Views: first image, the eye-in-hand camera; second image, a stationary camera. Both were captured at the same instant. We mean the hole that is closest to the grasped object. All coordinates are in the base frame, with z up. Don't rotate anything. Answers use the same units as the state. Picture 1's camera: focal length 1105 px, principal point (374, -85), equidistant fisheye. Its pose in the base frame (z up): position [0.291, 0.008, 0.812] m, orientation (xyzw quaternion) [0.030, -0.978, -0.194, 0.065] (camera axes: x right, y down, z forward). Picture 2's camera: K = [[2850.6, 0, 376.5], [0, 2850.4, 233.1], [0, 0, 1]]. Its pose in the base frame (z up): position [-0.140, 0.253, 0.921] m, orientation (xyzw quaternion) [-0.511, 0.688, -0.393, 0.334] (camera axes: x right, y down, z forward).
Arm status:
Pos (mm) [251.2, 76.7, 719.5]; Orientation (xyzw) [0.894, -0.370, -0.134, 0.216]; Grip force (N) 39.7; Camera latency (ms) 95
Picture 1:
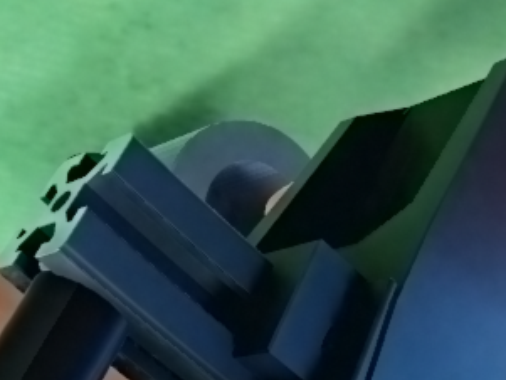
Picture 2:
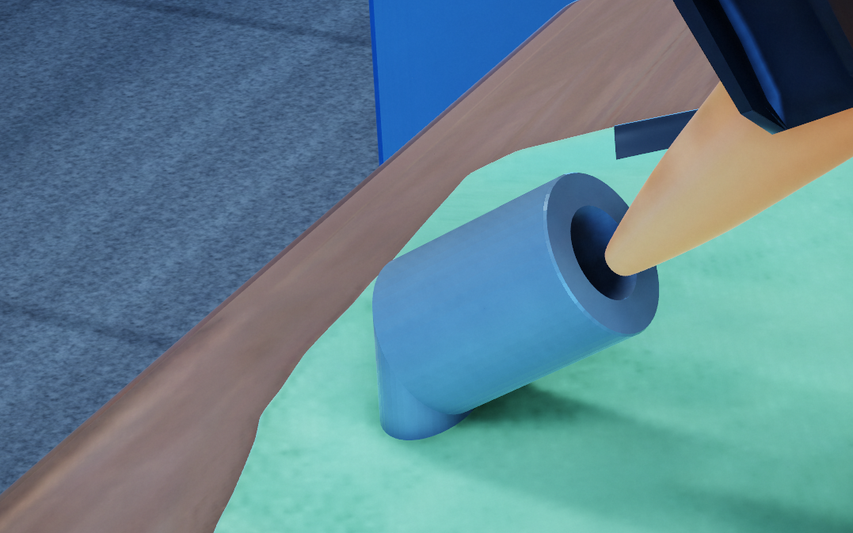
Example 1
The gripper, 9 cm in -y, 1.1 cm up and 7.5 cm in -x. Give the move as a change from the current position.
[-75.0, -90.0, 11.0]
